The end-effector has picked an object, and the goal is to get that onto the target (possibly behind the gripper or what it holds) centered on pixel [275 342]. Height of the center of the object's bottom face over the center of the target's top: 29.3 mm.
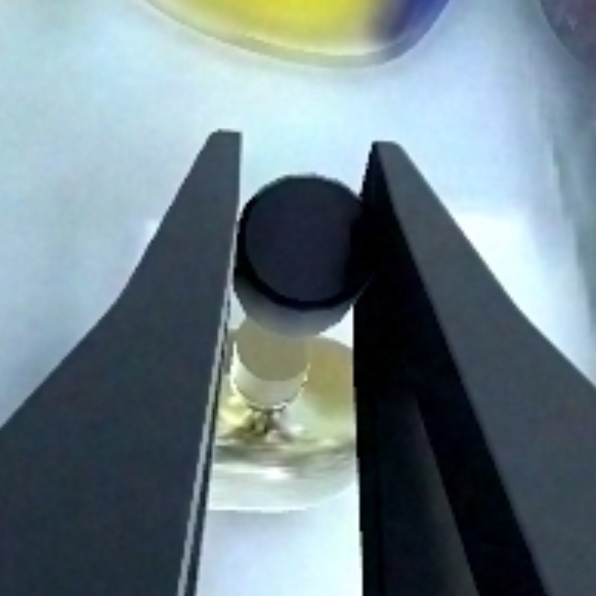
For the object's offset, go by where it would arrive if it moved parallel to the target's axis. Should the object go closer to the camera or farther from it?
Farther
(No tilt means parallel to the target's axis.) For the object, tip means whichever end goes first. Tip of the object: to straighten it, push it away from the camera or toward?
Toward
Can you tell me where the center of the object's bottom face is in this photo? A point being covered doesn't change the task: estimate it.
(296, 273)
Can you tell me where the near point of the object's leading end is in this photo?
(280, 336)
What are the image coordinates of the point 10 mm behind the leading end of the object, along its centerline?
(305, 248)
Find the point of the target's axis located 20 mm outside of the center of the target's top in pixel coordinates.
(288, 289)
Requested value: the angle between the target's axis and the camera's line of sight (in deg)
20°
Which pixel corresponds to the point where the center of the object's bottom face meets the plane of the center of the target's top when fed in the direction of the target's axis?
(275, 355)
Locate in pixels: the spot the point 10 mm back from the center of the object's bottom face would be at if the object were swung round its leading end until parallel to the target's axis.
(305, 235)
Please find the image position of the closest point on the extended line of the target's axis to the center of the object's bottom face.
(296, 258)
